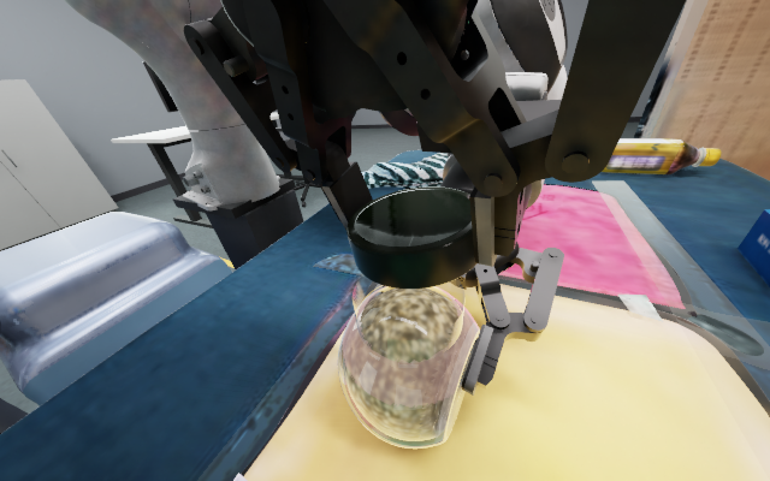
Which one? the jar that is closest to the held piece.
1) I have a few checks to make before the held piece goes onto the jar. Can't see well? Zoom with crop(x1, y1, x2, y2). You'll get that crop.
crop(310, 190, 490, 370)
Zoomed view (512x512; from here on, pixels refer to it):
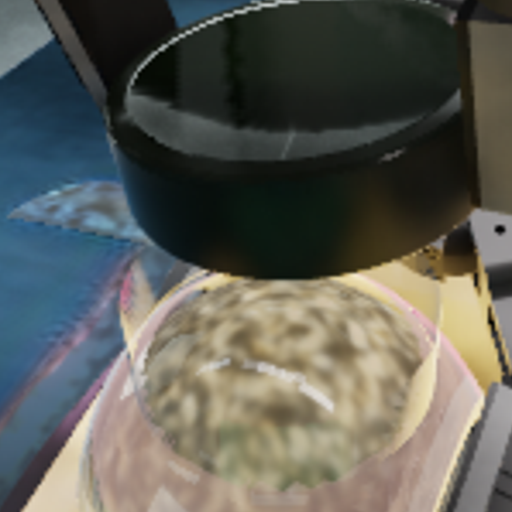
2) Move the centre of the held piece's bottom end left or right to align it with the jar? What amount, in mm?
left, 5.7 mm
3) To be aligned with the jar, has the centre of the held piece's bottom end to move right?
no
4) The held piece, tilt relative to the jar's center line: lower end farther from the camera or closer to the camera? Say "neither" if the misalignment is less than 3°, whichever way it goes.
neither
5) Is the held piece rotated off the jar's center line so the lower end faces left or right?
right
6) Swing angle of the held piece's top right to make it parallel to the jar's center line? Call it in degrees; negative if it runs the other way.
6
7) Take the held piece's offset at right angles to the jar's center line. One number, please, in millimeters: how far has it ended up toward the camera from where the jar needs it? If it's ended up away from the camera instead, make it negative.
-8.2 mm
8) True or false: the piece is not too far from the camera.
False
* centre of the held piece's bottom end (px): (303, 154)
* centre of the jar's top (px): (279, 325)
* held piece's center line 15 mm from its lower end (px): (292, 82)
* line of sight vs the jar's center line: 43°
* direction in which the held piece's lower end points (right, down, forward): [0.19, 0.83, 0.53]
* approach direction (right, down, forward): [0.09, 0.84, 0.54]
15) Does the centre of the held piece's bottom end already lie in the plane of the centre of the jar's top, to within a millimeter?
no
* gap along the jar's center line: 35.1 mm
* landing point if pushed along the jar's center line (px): (306, 295)
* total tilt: 6°
